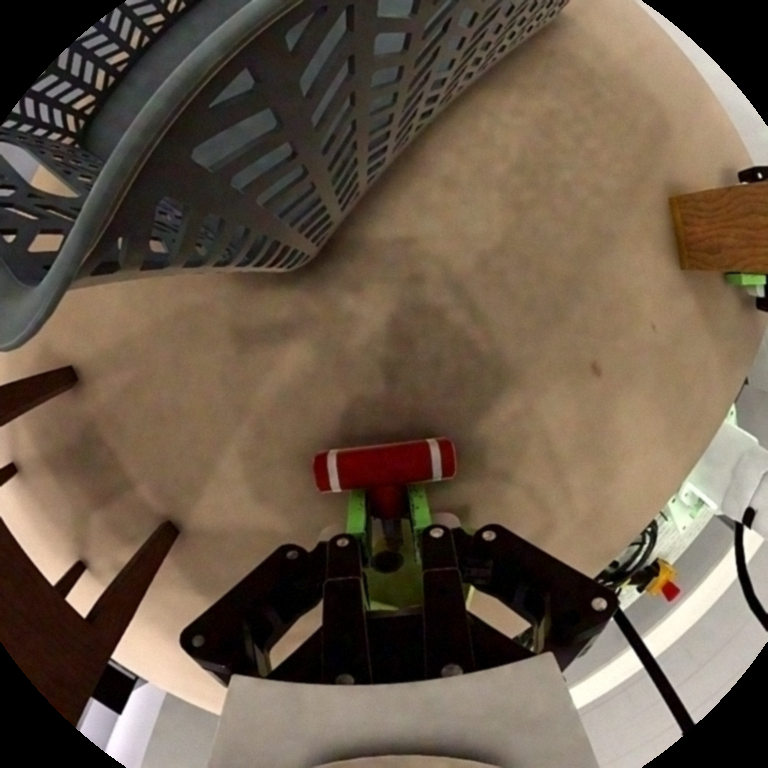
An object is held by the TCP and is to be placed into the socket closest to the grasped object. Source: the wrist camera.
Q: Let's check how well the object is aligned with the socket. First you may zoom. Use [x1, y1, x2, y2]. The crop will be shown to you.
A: [330, 490, 450, 610]
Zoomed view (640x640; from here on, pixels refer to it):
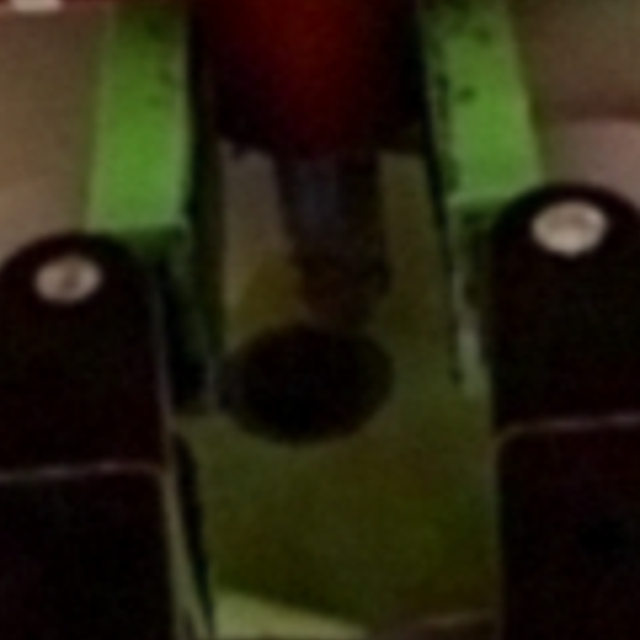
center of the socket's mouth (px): [305, 381]
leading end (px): [345, 323]
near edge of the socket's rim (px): [312, 432]
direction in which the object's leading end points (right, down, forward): [0.11, 0.99, 0.04]
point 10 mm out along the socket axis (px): [294, 310]
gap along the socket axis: 3.0 mm
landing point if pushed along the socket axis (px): [348, 343]
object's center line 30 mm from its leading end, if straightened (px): [314, 86]
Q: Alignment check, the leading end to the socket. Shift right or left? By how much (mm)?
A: left, 4.5 mm
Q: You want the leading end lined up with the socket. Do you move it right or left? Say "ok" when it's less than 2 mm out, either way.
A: left
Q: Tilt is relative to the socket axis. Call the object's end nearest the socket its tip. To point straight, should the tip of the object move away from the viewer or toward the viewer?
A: away
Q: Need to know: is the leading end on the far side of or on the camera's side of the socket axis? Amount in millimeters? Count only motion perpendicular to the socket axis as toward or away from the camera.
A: far side, 4.3 mm
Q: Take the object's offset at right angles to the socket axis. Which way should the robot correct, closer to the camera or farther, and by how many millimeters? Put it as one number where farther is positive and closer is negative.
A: -4.3 mm
